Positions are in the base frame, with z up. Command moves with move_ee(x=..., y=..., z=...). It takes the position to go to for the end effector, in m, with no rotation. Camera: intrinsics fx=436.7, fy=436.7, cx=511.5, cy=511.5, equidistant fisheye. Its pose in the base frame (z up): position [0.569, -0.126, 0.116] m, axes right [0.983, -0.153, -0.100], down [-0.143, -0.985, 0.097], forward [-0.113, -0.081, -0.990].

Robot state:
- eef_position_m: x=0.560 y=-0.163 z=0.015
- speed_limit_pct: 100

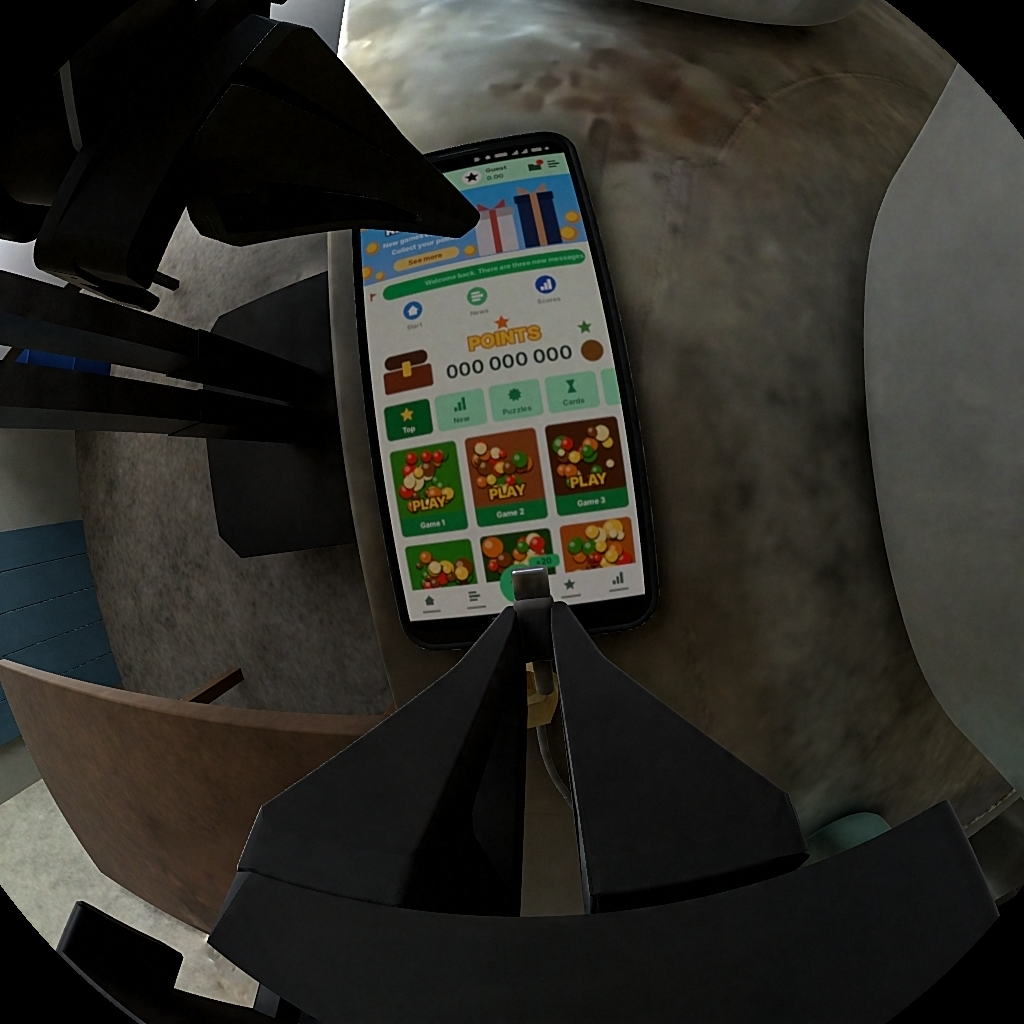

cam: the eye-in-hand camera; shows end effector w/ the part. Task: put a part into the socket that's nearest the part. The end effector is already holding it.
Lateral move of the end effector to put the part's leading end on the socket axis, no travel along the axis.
move_ee(x=0.554, y=-0.161, z=0.012)
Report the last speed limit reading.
100%
